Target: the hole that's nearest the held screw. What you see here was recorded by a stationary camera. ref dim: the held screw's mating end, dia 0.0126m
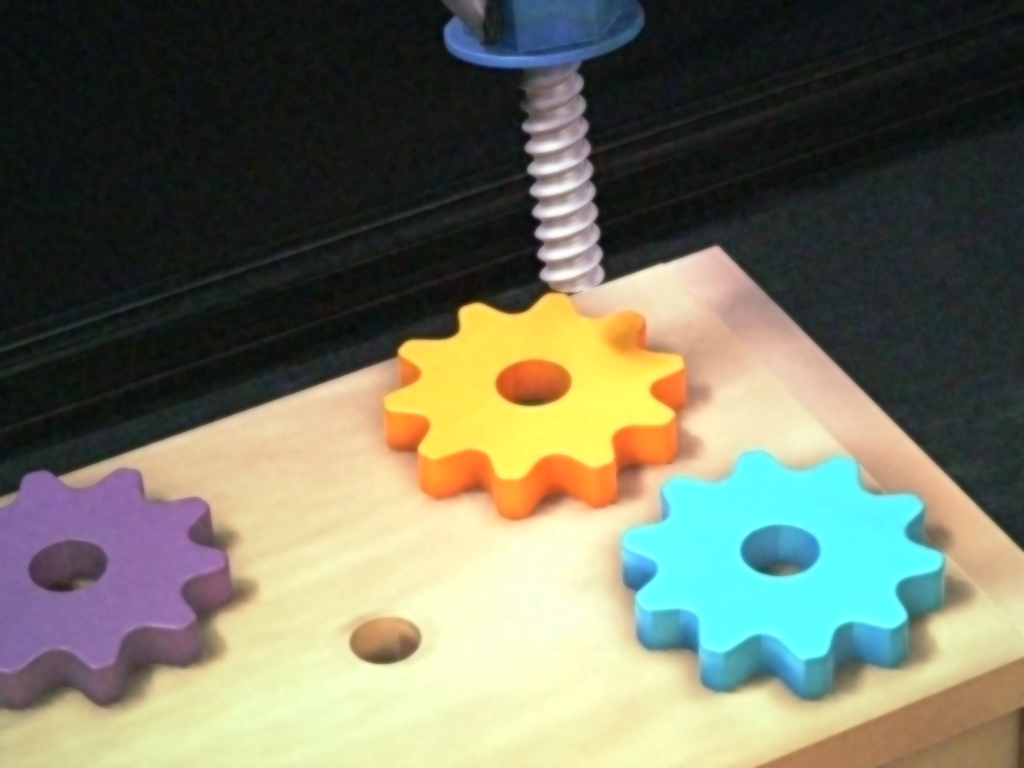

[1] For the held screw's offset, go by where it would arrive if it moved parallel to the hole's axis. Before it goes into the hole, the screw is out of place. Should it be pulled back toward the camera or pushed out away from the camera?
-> Pulled back

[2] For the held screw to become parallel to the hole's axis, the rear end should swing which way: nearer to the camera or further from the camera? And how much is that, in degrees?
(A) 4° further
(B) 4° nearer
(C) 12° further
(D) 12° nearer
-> D

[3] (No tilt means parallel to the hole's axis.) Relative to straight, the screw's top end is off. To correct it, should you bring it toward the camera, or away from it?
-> toward

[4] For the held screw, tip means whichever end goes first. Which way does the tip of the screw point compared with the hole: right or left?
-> Right

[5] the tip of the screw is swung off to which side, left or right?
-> right
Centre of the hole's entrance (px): (533,381)
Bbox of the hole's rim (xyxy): [495, 358, 571, 405]
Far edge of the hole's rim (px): (532,358)
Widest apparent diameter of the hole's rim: 76 px
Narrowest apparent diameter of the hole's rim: 47 px
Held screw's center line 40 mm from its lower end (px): (550,66)
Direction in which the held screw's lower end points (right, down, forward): [0.11, 0.89, 0.43]
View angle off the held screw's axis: 66°
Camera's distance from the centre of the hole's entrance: 64.1 cm
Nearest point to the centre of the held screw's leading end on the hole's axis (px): (528,303)
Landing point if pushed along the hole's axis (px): (579,358)
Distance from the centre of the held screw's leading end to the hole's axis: 0.0102 m
